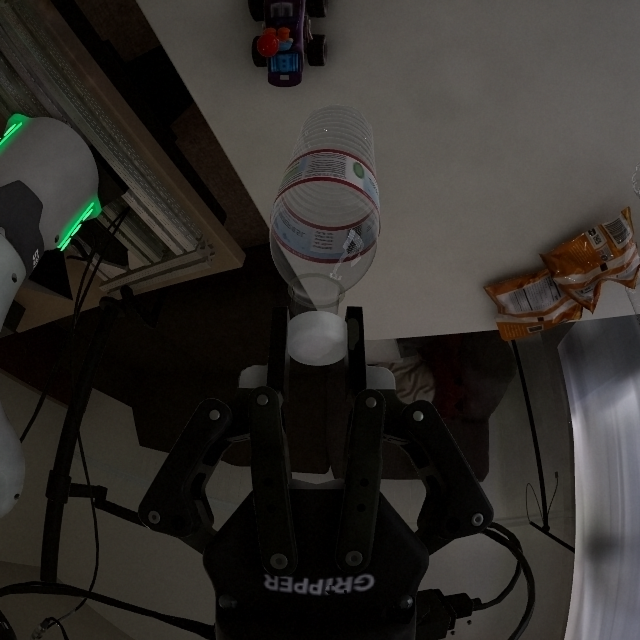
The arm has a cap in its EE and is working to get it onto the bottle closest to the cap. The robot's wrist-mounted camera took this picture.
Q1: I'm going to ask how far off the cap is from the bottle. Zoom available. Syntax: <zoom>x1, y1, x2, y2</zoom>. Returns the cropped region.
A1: <zoom>250, 270, 360, 380</zoom>
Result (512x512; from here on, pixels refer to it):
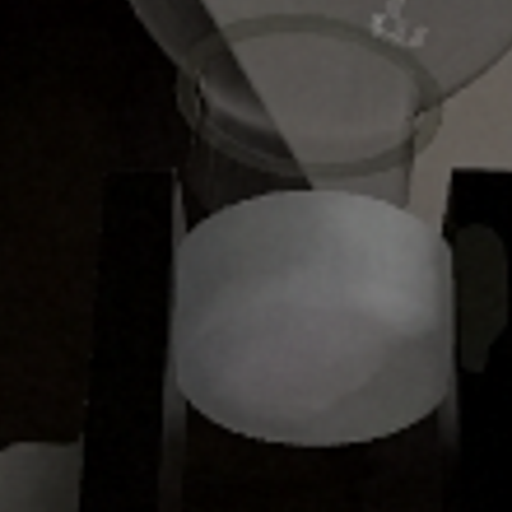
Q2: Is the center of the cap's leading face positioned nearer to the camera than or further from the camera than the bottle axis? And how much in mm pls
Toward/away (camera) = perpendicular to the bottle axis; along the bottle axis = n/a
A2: 3 mm further
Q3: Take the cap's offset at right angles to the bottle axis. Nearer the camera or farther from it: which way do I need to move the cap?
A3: Nearer the camera.
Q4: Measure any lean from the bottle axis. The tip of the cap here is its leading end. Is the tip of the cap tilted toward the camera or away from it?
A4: away
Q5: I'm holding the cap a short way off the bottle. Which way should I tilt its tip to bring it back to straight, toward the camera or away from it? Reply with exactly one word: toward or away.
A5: toward
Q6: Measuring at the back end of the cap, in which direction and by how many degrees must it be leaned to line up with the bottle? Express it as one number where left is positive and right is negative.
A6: +4.5°
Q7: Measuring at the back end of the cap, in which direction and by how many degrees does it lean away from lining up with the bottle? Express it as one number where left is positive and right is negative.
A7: -4.5°
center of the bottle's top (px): (297, 186)
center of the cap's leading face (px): (315, 279)
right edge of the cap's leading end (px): (457, 287)
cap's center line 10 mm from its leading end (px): (313, 364)
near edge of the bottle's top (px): (305, 120)
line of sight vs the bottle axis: 56.9°
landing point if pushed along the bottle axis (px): (323, 204)
